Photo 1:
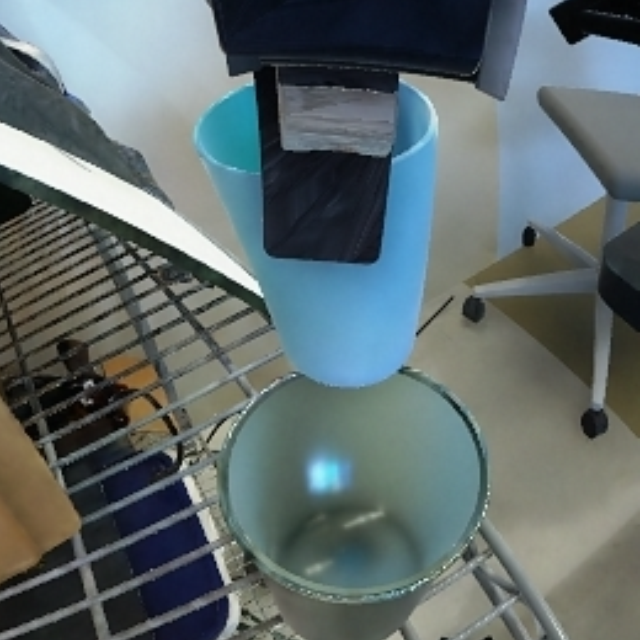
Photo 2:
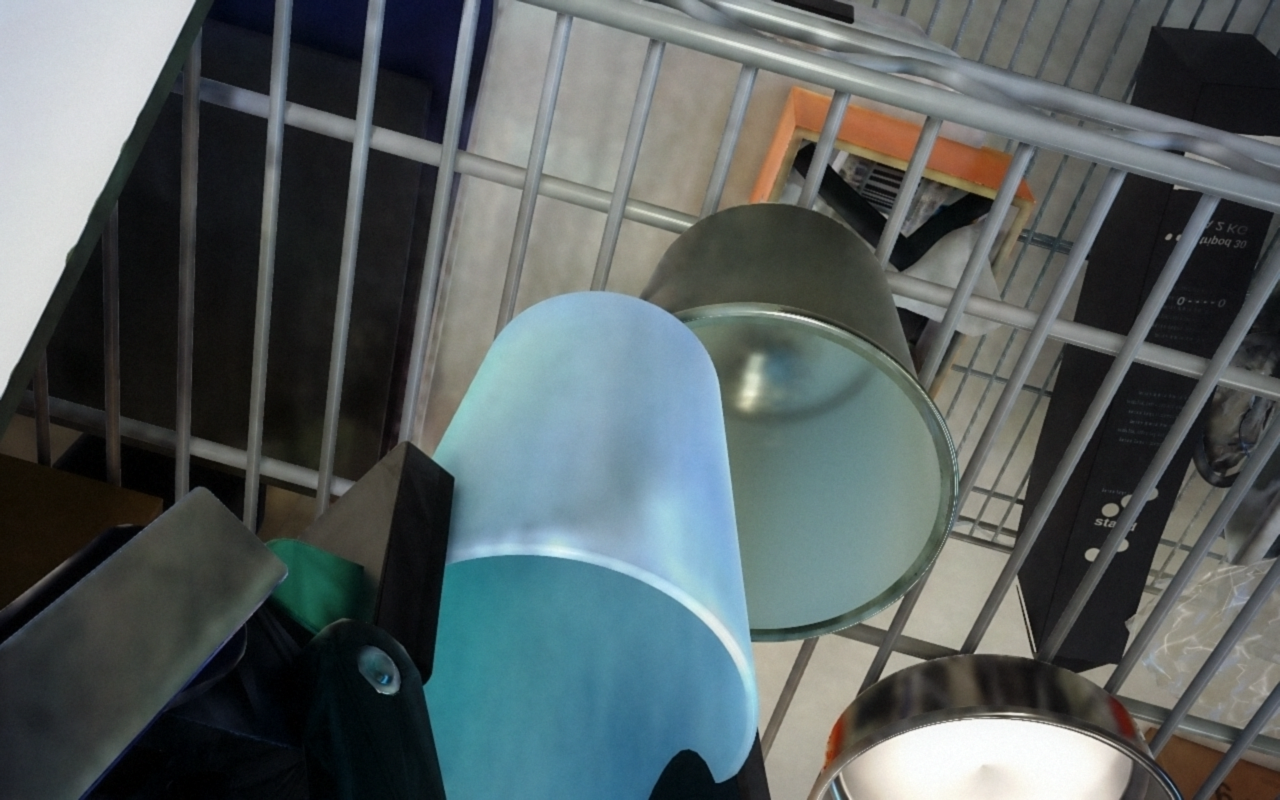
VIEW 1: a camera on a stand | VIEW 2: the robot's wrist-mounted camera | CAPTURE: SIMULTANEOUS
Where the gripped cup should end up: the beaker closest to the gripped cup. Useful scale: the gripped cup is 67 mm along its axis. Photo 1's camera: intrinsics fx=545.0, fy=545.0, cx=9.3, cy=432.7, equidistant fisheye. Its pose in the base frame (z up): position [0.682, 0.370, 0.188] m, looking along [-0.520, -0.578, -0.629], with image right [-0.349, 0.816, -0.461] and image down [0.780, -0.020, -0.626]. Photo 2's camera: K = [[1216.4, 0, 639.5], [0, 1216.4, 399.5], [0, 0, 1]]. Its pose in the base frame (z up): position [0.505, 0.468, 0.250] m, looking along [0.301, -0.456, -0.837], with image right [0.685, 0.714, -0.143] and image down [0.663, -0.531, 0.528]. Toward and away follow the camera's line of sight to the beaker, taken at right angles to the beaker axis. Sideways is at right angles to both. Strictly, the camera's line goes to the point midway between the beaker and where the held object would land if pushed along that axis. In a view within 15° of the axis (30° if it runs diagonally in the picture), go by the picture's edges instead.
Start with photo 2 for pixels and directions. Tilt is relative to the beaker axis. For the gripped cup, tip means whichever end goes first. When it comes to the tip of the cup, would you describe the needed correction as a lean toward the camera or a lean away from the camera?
Away
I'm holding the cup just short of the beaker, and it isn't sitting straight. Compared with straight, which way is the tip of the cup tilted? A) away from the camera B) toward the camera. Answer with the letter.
B
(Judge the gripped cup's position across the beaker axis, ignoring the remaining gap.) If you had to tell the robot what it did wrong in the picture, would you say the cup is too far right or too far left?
I'd say it's too far left.
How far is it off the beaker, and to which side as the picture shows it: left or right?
28 mm to the left
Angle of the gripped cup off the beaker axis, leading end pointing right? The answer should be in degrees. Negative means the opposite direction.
-5
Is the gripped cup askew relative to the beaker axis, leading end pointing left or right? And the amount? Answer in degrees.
5° left
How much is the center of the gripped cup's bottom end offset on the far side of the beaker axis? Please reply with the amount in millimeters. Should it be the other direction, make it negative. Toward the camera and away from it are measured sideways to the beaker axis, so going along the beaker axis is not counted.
-22
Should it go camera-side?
No.
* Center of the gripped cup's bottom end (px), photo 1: [347, 333]
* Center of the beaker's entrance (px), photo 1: [354, 460]
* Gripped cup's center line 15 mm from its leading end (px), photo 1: [345, 294]
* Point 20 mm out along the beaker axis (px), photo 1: [354, 408]
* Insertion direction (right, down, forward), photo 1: [0.46, 0.63, 0.63]
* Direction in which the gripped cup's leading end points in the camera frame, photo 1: [0.48, 0.55, 0.68]
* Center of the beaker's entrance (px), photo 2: [748, 490]
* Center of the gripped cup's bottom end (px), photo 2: [601, 391]
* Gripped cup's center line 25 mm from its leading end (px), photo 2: [585, 486]
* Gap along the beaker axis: 11 mm
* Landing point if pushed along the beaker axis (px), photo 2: [611, 359]
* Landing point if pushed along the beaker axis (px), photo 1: [349, 361]
